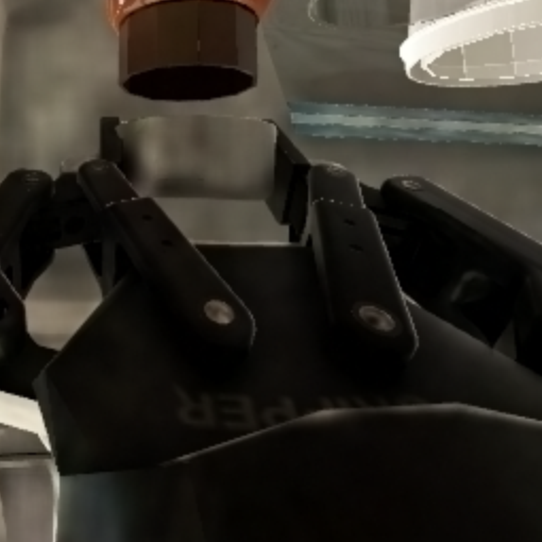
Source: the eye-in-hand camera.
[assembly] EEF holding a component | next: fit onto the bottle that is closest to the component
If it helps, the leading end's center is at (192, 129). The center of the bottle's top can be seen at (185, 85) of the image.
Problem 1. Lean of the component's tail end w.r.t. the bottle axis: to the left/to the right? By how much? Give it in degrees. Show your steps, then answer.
Leading end at (192, 129)
20 mm back along its center line: (192, 186)
If it were straight, that would be at (193, 186)
The difference has a component of 0.7 px to the left
At about 2.99 px/mm, that's 0.7 / 2.99 = 0.2 mm
Its tail end leans asin(0.2 / 20) = 1° that way, so its leading end points to the right
Answer: 1° left
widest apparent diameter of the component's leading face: 161 px
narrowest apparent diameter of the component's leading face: 26 px
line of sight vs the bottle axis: 74°
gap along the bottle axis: 15.1 mm
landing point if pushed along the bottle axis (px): (192, 87)
